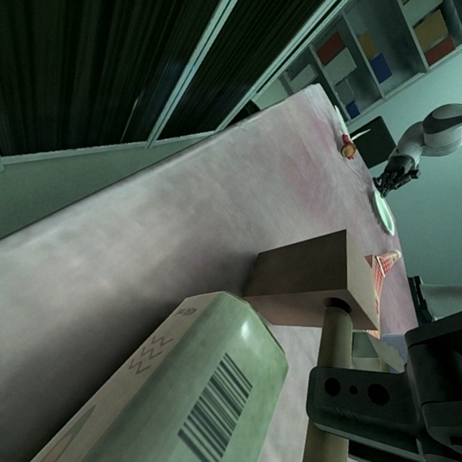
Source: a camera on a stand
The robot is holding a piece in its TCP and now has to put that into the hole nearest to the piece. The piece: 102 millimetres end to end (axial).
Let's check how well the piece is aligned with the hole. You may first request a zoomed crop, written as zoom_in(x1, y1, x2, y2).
zoom_in(290, 270, 400, 380)
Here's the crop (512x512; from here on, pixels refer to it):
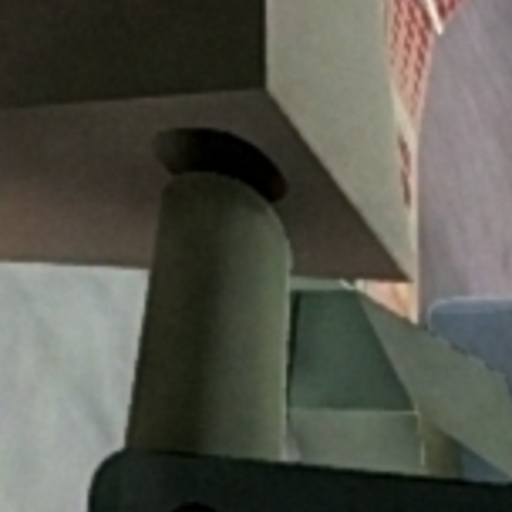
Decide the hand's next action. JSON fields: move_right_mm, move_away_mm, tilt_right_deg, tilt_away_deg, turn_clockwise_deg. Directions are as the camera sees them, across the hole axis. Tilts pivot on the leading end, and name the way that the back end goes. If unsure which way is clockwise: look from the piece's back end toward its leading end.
{"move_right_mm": -0.9, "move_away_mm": -8.9, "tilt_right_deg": 3, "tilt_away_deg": 6, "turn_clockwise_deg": 0}
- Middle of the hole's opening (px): (218, 167)
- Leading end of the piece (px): (225, 211)
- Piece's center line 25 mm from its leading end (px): (208, 392)
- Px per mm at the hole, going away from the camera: 3.9
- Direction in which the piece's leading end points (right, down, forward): [0.46, -0.58, 0.68]
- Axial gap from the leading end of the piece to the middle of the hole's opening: 0.1 cm
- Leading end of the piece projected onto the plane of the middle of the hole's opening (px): (225, 201)
